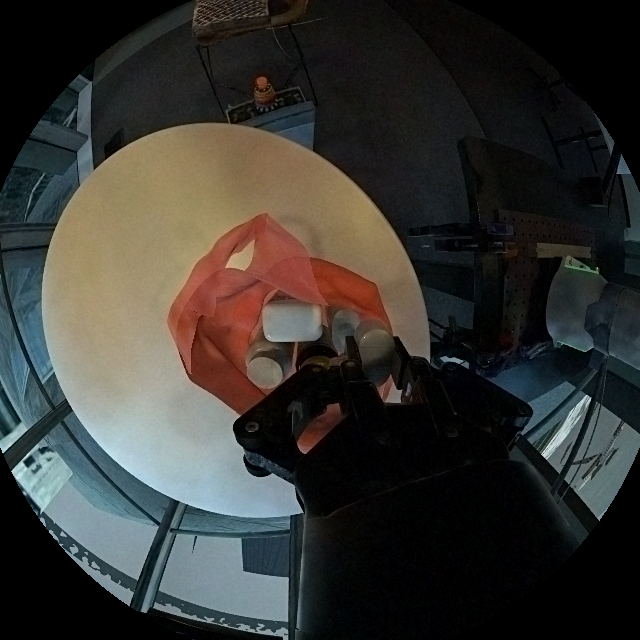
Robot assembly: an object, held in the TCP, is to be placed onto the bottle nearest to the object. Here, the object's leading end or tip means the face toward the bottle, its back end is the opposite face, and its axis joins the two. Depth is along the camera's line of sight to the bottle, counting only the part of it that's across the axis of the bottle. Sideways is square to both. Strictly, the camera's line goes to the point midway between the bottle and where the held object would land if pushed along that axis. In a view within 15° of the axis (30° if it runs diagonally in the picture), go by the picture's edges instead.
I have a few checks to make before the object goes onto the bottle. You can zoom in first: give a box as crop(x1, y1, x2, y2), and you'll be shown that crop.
crop(320, 290, 420, 390)
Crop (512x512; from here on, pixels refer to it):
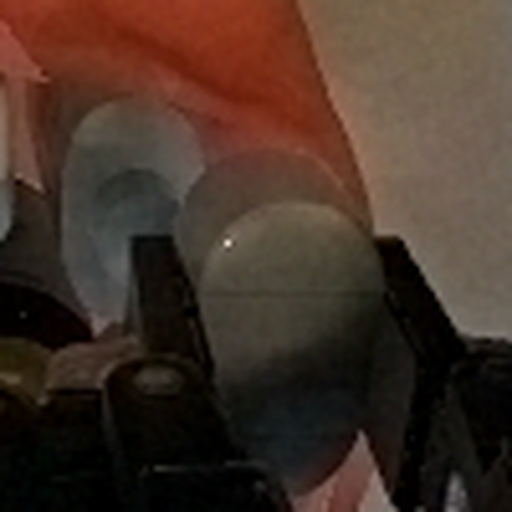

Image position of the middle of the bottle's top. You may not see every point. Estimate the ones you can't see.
(147,241)

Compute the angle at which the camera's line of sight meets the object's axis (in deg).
29°

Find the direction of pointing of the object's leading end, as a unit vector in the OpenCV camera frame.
[0.03, -0.34, 0.94]

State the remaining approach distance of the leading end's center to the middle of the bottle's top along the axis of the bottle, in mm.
42.4 mm
